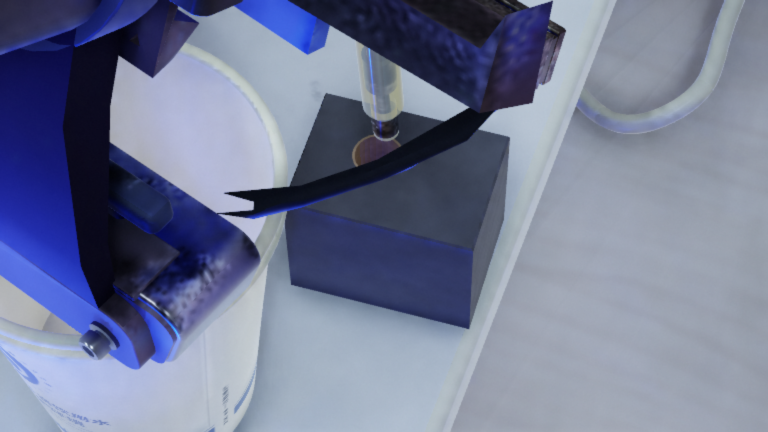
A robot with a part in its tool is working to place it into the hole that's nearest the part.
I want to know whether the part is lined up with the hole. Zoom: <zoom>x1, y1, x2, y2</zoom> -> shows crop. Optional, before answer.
<zoom>320, 40, 500, 220</zoom>
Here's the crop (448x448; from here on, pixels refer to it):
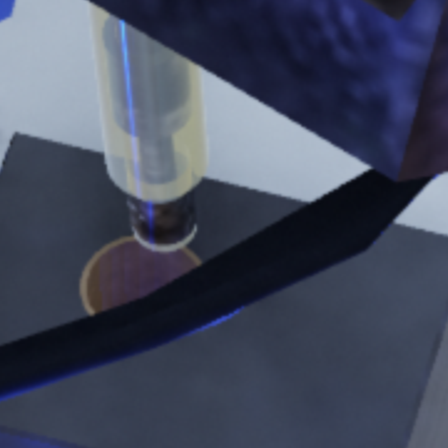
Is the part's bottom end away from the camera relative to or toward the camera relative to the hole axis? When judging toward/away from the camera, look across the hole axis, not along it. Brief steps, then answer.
Lower end at [164, 226], hole at [144, 287]
Gap along the axis ≈ 2.0 mm
Pushed straight in, it lands at [165, 238]
Its miss has a component of 48.6 px away from the camera
Scale that way ≈ 8.68 px/mm
Offset = 48.6 / 8.68 = 5.6 mm
Final answer: away
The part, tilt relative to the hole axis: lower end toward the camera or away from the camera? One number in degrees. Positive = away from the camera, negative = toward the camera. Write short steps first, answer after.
If it were straight, the part would be seen about 35° from end-on
It's seen about 35° from end-on
Its top leans 35 - 35 = 0°
Final answer: 0
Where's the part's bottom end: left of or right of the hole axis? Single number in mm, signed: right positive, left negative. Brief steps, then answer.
Lower end at [164, 226], hole at [144, 287]
Gap along the axis ≈ 2.0 mm
Pushed straight in, it lands at [165, 238]
Its miss has a component of 21.6 px right
Scale that way ≈ 10.49 px/mm
Offset = 21.6 / 10.49 = 2.1 mm
Final answer: 2.1
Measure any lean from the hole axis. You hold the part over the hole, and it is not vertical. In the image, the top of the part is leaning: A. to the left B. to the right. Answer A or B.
A
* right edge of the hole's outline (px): [203, 285]
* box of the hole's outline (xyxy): [86, 239, 203, 335]
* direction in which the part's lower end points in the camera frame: [0.06, 0.53, 0.84]
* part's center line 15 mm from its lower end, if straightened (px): [163, 133]
